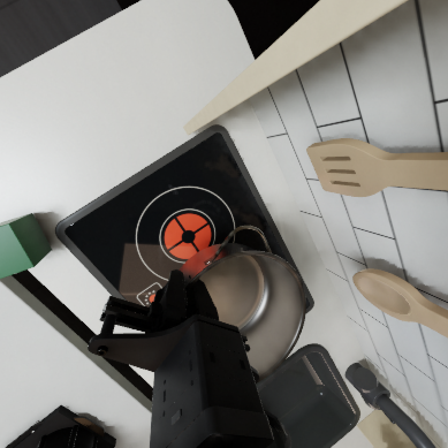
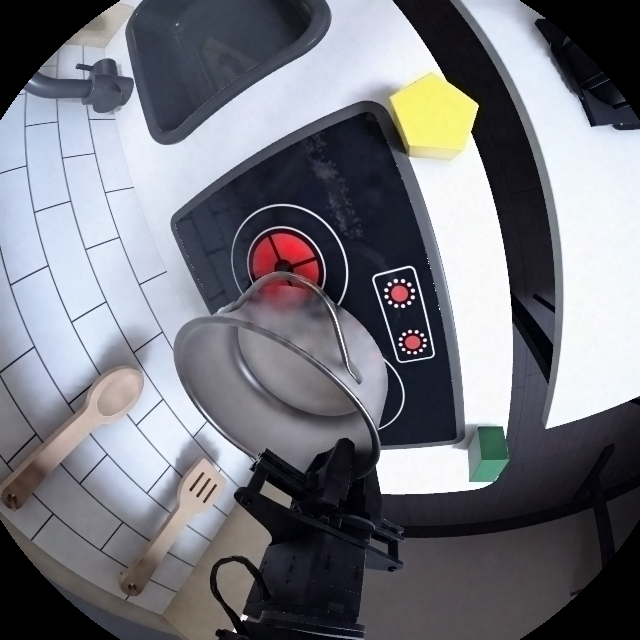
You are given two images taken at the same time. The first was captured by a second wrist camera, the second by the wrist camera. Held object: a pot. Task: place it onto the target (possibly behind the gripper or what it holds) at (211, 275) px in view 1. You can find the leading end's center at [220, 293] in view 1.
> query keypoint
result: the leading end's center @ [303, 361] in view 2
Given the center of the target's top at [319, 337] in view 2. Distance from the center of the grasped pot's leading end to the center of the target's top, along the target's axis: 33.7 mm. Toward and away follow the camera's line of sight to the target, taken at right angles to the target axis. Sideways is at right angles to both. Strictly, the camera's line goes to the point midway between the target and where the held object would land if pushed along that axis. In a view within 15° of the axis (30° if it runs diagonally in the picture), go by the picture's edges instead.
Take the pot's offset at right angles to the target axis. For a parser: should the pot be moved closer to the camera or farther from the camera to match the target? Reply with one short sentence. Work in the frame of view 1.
It should be moved closer to the camera.
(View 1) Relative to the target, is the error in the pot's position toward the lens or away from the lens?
Away from the lens
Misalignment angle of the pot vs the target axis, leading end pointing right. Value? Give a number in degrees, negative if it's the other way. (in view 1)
-4
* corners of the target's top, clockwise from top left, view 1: [62, 230], [220, 129], [311, 305], [204, 385]
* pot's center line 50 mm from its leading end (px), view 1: [243, 323]
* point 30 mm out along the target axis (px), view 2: [304, 360]
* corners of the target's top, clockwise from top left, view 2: [173, 223], [372, 108], [457, 439], [293, 444]
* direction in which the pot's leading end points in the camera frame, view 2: [0.38, -0.49, 0.78]
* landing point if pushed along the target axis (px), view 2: [320, 334]
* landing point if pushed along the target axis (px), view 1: [211, 277]
